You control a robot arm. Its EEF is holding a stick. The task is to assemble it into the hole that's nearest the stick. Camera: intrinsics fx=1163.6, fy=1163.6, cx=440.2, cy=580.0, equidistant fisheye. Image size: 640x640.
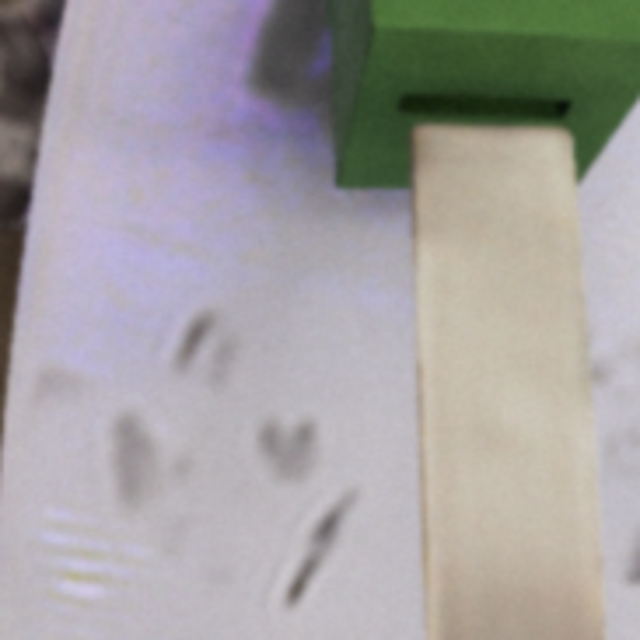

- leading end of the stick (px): (490, 129)
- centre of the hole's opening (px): (484, 106)
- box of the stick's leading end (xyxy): [408, 122, 571, 137]
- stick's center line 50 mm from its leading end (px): (514, 576)
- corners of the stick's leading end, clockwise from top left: (410, 122), (571, 125), (567, 137), (408, 133)
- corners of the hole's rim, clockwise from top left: (402, 93), (573, 101), (562, 119), (396, 113)
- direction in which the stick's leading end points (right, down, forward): [-0.04, -0.99, 0.14]
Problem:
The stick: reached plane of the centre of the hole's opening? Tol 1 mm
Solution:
no
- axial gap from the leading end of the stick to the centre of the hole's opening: 5.7 mm
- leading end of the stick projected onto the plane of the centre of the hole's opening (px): (486, 85)
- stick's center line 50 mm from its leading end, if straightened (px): (523, 578)
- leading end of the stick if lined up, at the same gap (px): (488, 149)
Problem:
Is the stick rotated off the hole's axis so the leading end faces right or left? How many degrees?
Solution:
right, 1°
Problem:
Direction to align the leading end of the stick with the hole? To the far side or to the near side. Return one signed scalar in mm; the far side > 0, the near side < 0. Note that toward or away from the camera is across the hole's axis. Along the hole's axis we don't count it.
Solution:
5.2
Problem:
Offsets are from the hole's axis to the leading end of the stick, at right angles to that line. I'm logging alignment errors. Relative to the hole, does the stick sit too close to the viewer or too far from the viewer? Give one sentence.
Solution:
It sits too close to the viewer.
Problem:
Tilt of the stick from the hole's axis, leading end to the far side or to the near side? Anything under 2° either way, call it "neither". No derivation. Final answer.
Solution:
far side
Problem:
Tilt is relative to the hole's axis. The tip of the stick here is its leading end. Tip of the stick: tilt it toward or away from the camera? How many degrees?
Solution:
Toward, 3°
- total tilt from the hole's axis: 3°
